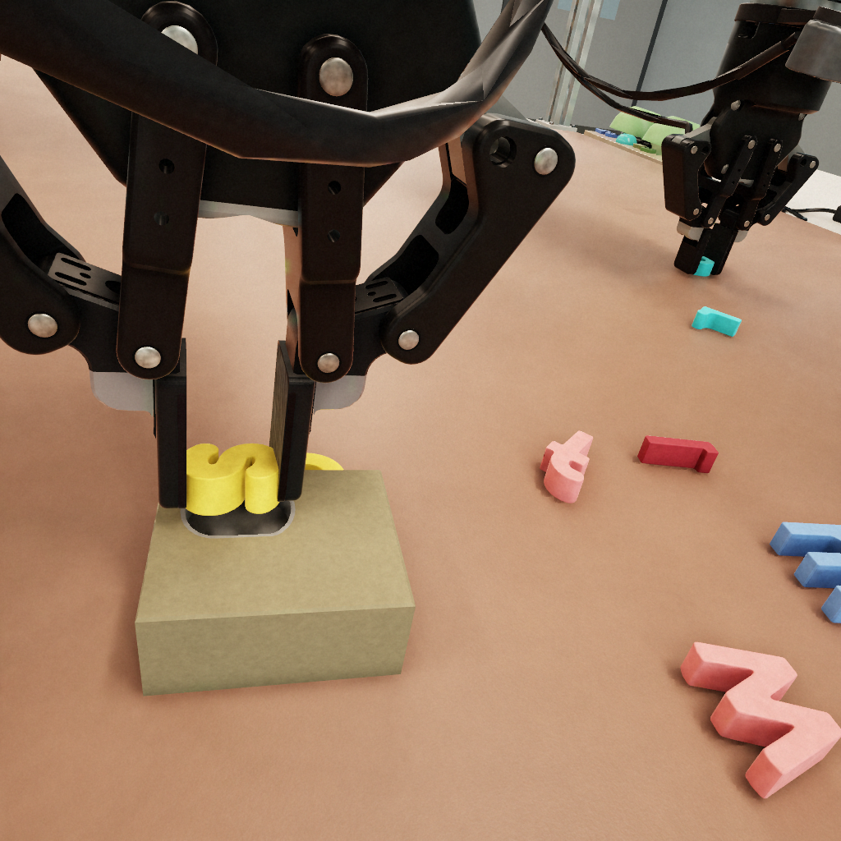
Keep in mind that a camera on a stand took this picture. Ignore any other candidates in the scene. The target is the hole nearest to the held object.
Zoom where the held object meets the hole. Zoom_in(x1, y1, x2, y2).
zoom_in(120, 410, 310, 600)
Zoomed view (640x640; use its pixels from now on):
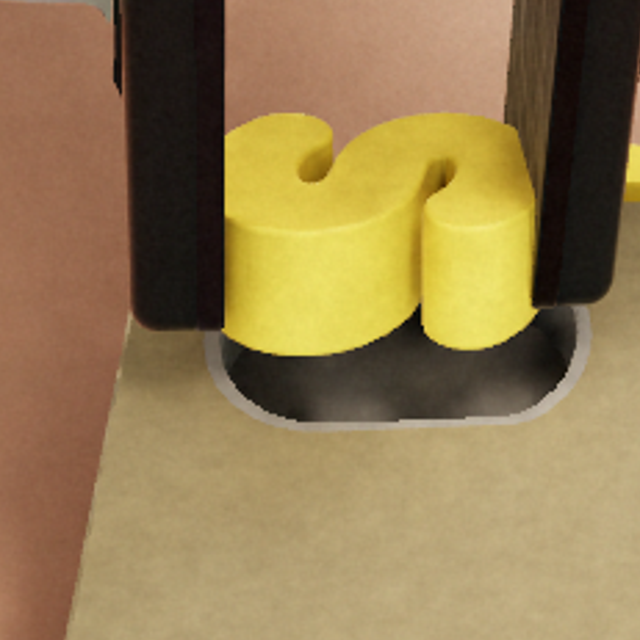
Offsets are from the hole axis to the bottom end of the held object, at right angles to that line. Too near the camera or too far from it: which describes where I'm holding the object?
Too far from it.
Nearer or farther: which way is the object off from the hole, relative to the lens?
Farther
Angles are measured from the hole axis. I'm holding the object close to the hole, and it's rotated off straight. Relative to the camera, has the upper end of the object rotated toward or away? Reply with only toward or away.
away
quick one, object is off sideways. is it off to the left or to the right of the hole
to the left
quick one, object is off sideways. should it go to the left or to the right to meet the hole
to the right
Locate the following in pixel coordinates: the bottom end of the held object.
(378, 288)
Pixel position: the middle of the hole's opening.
(401, 329)
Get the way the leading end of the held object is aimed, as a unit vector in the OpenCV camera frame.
[-0.11, 0.91, 0.40]
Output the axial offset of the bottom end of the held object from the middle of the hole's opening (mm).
3
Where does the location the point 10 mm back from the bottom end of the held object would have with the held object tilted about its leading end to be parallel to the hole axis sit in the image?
(378, 186)
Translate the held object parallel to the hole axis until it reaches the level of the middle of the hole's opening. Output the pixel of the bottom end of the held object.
(378, 314)
